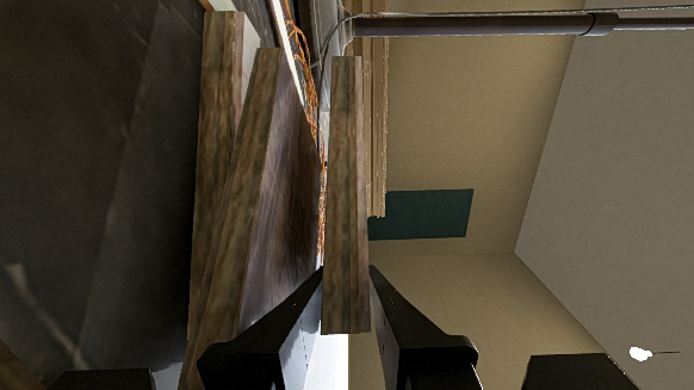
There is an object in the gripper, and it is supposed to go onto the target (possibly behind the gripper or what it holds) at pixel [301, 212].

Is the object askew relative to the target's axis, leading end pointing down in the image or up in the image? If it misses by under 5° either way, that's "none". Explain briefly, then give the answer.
Leading end at [337, 200]
20 mm back along its center line: [356, 199]
If it were straight, that would be at [356, 199]
The difference has a component of 0.2 px down in the image
At about 0.93 px/mm, that's 0.2 / 0.93 = 0.2 mm
Its rear end leans asin(0.2 / 20) = 1° that way, so its leading end points up in the image
=> none
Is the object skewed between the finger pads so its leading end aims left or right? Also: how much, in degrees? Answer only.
90° left
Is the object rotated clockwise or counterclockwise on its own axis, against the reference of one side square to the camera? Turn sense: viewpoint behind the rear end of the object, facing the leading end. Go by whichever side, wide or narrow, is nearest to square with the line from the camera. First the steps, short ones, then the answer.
Across its leading end, its midline runs from [335, 313] to [339, 120]
Square to the camera, that would run from [338, 303] to [337, 105]
So it's rolled about 19° clockwise
=> Clockwise
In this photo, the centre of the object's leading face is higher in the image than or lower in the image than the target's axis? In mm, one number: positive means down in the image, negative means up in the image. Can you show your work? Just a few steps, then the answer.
Leading end at [337, 200], target at [301, 212]
Gap along the axis ≈ 32.2 mm
Pushed straight on, it lands at [307, 201]
Its miss has a component of 11.5 px up in the image
Scale that way ≈ 1.0 px/mm
Offset = 11.5 / 1.0 = 11.5 mm
=> -11.5
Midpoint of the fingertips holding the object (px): [350, 269]
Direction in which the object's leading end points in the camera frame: [-1.00, 0.01, -0.03]
